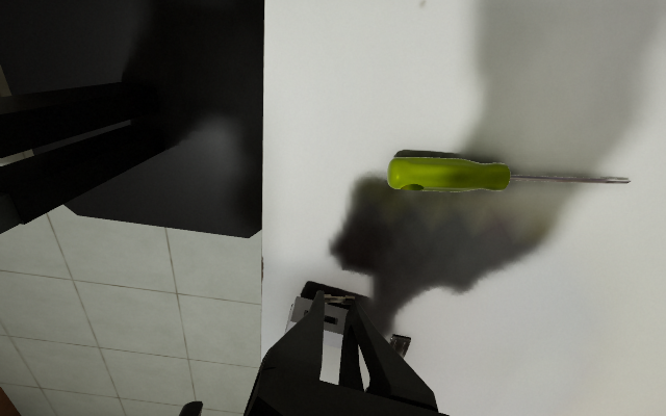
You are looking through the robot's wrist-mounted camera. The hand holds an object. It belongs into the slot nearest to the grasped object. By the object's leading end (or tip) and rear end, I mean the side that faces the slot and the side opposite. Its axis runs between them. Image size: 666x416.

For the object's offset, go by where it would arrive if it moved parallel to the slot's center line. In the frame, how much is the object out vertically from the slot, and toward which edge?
3 mm, toward the bottom edge
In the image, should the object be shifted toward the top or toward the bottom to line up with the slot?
Toward the top
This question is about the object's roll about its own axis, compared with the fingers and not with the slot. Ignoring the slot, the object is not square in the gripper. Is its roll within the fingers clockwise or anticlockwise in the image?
Anticlockwise
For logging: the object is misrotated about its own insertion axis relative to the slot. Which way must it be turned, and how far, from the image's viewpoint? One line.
clockwise 12 degrees
